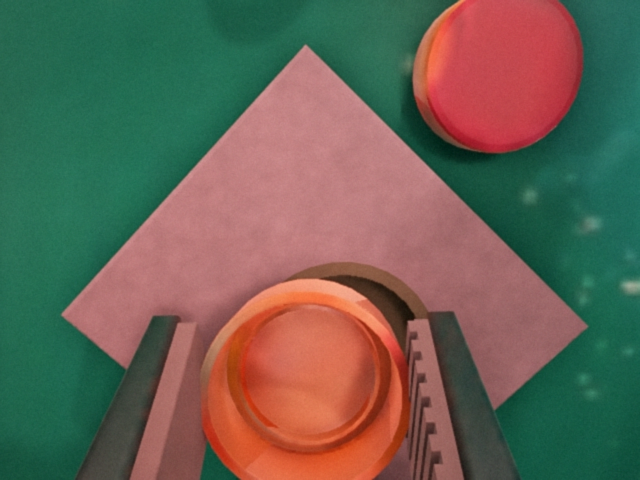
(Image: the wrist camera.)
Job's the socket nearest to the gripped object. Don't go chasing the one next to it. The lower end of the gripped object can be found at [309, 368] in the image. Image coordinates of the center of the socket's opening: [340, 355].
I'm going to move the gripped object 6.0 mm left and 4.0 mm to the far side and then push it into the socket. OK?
No. That move goes the wrong way. Swing the gripped object's rear end 9 degrees to the far side, pivoting on its leading end. Shift the gripped object 6.0 mm right and 4.0 mm to the far side. Then slide it straight in.

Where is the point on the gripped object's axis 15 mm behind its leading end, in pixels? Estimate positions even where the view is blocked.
[307, 396]

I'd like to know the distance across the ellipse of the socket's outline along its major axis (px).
167 px

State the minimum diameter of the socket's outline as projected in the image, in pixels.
154 px

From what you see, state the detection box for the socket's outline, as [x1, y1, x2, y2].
[258, 275, 424, 430]

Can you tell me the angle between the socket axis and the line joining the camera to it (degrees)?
24 degrees

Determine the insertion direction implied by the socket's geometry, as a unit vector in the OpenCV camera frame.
[0.00, -0.21, 0.98]

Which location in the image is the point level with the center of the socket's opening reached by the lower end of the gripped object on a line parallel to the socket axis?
[310, 337]

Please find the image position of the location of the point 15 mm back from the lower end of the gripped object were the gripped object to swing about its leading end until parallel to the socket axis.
[307, 411]
